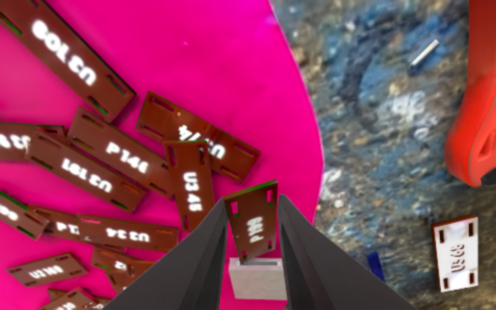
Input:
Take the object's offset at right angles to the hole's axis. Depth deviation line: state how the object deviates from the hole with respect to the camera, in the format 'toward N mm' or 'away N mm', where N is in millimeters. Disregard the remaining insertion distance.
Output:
away 2.1 mm
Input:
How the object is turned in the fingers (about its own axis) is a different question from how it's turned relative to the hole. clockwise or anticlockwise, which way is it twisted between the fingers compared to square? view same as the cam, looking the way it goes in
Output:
anticlockwise
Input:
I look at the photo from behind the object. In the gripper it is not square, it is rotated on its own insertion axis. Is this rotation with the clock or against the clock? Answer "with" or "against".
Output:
against
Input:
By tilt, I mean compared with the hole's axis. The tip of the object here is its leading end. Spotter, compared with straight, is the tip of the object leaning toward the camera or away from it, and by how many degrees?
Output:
Away from the camera, 7°
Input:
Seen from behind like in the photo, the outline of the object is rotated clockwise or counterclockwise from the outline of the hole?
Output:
counterclockwise
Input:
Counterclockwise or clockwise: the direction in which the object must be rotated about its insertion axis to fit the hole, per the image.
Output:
clockwise
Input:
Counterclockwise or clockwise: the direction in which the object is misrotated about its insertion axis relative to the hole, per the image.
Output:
counterclockwise
